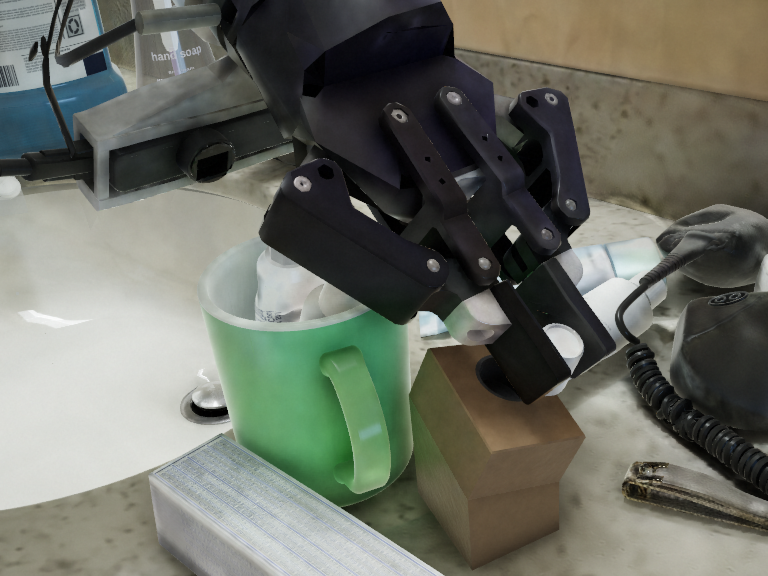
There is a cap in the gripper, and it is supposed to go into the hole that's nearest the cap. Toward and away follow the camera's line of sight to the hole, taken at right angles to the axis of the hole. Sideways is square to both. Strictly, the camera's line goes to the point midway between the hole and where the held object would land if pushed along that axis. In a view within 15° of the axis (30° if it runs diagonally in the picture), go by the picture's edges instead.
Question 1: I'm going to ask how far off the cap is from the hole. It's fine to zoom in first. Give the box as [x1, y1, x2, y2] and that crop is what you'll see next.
[440, 250, 650, 460]
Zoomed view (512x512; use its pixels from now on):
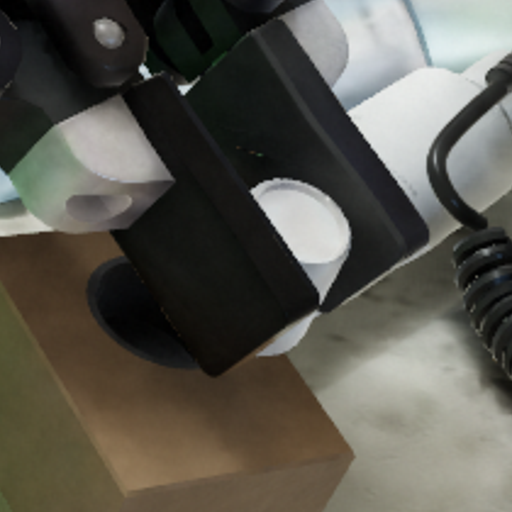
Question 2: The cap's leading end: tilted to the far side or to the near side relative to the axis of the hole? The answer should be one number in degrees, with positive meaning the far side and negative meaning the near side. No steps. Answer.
8
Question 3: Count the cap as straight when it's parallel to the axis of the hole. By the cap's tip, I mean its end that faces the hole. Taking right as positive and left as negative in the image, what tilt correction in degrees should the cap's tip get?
3°
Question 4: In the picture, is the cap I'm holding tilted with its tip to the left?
Yes
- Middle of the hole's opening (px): (162, 310)
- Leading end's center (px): (244, 304)
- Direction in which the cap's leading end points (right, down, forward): [-0.26, 0.64, 0.72]
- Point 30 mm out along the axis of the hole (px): (239, 155)
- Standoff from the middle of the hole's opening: 6 mm
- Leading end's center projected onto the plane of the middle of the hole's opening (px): (229, 333)
